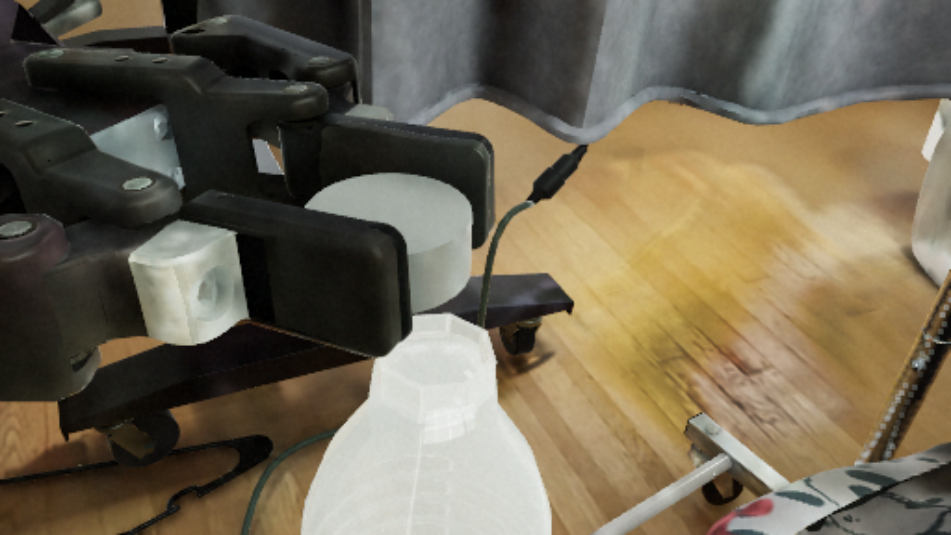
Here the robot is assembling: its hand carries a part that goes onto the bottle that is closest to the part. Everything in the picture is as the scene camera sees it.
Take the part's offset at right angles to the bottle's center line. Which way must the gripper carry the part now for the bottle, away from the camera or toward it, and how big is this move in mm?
Away from the camera, 1 mm.

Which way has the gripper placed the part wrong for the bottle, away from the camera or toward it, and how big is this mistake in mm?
Toward the camera, 1 mm.

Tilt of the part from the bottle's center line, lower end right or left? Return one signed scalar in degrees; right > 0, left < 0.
2

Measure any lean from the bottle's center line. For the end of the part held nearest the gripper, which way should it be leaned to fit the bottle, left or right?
right

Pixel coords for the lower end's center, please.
(390, 268)

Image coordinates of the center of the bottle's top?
(435, 349)

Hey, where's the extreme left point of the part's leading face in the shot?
(309, 268)

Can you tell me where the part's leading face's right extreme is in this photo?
(470, 267)

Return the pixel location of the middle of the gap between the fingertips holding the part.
(449, 241)

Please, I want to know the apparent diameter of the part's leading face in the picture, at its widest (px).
161 px

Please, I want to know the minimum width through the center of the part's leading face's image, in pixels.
88 px

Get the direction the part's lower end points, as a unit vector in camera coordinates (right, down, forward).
[-0.03, 0.84, 0.55]

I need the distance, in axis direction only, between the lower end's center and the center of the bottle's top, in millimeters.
20 mm

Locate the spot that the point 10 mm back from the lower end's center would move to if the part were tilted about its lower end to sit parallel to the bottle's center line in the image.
(390, 221)

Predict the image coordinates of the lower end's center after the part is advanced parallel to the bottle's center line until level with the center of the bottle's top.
(390, 352)

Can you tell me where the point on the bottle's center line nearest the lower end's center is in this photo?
(439, 265)

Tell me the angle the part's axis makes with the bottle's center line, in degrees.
3 degrees
